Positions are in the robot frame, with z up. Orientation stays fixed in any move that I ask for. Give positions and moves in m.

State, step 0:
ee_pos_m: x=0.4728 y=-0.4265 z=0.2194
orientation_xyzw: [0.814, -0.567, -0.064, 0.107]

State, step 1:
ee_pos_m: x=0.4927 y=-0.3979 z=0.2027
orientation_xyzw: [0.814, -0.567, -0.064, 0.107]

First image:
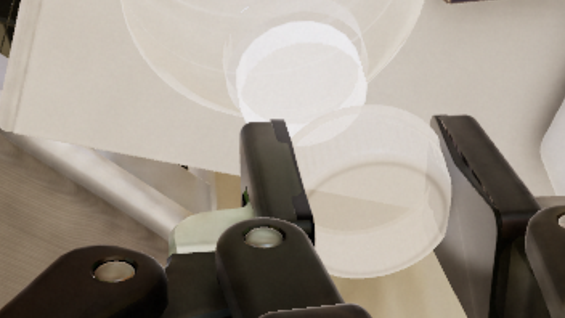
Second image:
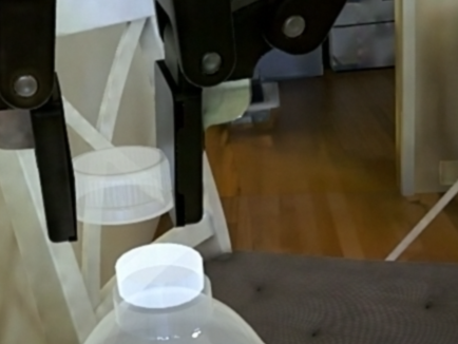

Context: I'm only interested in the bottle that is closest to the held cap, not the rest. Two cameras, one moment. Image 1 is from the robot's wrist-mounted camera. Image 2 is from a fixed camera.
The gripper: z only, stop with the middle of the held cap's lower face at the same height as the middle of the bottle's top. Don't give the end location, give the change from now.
x=0.0000 y=0.0000 z=-0.0153
